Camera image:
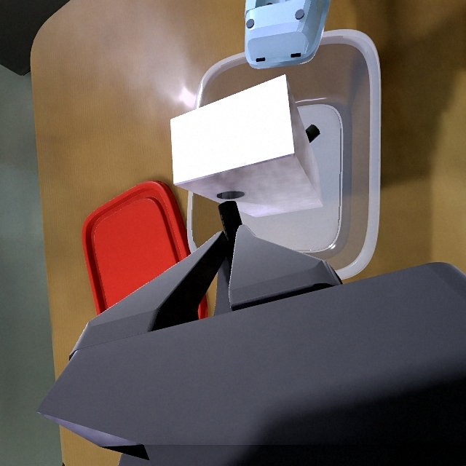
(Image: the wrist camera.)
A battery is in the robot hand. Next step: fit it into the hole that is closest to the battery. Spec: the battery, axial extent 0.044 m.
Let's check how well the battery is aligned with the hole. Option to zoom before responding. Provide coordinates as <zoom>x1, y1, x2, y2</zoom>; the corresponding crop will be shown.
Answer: <zoom>180, 180, 280, 280</zoom>
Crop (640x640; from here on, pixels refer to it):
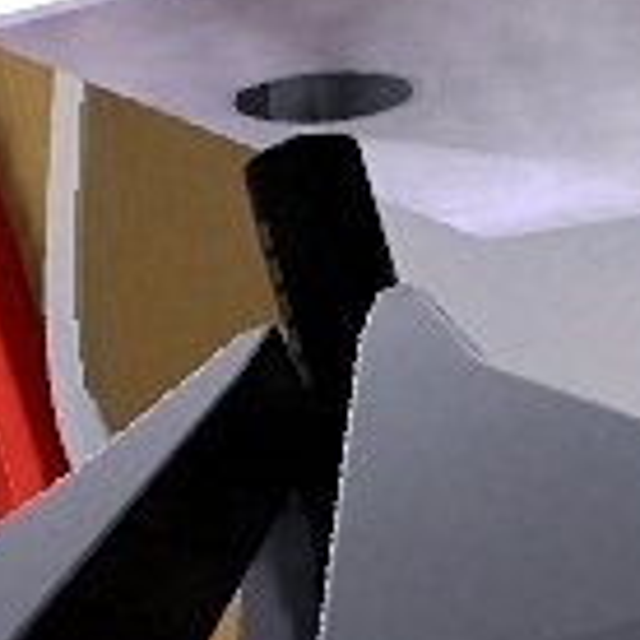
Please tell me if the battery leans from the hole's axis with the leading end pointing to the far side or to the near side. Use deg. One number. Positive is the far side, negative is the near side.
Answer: 5
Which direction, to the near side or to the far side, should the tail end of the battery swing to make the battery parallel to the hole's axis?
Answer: Far side
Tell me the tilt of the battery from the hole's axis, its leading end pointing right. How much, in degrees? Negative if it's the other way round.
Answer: -11
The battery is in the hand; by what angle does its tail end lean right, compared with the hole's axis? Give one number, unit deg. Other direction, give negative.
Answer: 11
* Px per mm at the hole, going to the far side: 3.3
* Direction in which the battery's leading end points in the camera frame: [-0.26, -0.94, 0.21]
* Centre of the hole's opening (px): (322, 99)
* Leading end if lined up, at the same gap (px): (325, 137)
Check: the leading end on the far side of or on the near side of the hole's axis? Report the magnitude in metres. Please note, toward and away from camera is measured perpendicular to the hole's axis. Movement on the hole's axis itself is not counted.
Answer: 0.001 m to the far side
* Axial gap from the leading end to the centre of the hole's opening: 0.003 m
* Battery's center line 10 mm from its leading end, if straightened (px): (303, 259)
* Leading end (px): (294, 141)
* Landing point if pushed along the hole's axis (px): (292, 103)
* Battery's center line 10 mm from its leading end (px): (326, 252)
